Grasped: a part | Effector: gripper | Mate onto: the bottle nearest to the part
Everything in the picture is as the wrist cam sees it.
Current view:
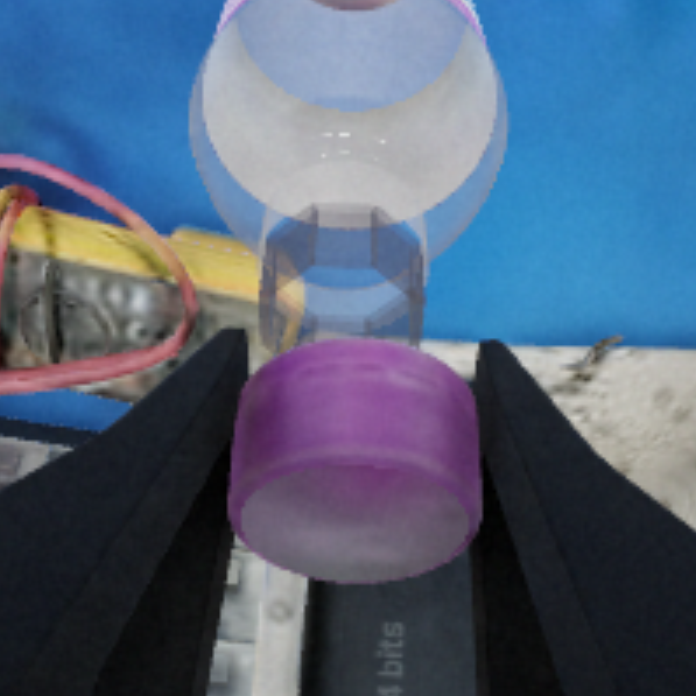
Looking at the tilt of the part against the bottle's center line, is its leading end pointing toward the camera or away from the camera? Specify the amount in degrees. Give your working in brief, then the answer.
Leading end at x=357, y=417
10 mm back along its center line: x=355, y=480
If it were straight, that would be at x=356, y=478
The difference has a component of 2.6 px away from the camera
At about 5.03 px/mm, that's 2.6 / 5.03 = 0.5 mm
Its back end leans asin(0.5 / 10) = 3° that way, so its leading end points toward the camera
=> toward, 3 degrees

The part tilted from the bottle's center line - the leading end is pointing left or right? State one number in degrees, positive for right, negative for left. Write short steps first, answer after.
Leading end at x=357, y=417
10 mm back along its center line: x=355, y=480
If it were straight, that would be at x=356, y=478
The difference has a component of 0.9 px left
At about 8.46 px/mm, that's 0.9 / 8.46 = 0.1 mm
Its back end leans asin(0.1 / 10) = 1° that way, so its leading end points right
=> 1

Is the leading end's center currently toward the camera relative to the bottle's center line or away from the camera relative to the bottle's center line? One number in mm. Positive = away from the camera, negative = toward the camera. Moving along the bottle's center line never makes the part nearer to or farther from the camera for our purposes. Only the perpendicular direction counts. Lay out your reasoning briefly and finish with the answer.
Leading end at x=357, y=417, bottle at x=341, y=323
Gap along the axis ≈ 17.5 mm
Pushed straight on, it lands at x=357, y=325
Its miss has a component of 1.6 px away from the camera
Scale that way ≈ 5.19 px/mm
Offset = 1.6 / 5.19 = 0.3 mm
=> 0.3

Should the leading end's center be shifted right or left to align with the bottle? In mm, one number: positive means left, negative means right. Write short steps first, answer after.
Leading end at x=357, y=417, bottle at x=341, y=323
Gap along the axis ≈ 17.5 mm
Pushed straight on, it lands at x=357, y=325
Its miss has a component of 16.8 px right
Scale that way ≈ 7.11 px/mm
Offset = 16.8 / 7.11 = 2.4 mm
=> 2.4
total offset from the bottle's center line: 2.4 mm
